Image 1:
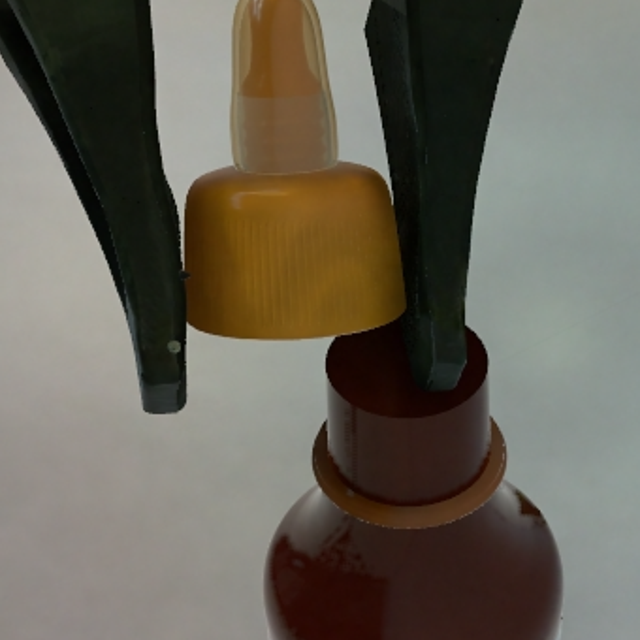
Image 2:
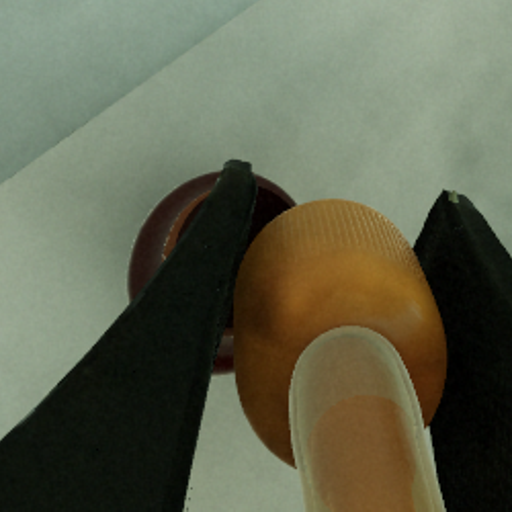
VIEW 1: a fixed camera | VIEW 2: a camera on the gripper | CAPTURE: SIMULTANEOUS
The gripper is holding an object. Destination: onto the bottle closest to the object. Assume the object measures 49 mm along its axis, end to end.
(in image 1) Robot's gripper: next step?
Swing the object's tail end 27.7° closer to the camera, pivoting on its leading end. Shift the object 16 mm right and 3 mm closer to the camera. Then guide it straight on.
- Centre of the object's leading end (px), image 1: (296, 313)
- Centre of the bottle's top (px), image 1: (407, 361)
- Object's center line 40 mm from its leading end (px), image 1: (281, 43)
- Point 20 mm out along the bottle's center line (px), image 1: (406, 259)
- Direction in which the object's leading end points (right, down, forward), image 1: [0.02, 0.97, 0.24]
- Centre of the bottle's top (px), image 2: (241, 251)
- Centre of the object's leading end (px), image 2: (329, 292)
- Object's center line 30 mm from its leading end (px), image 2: (357, 423)
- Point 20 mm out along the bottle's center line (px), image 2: (251, 240)
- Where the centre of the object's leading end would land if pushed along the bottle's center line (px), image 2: (319, 292)
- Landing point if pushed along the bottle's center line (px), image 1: (298, 351)
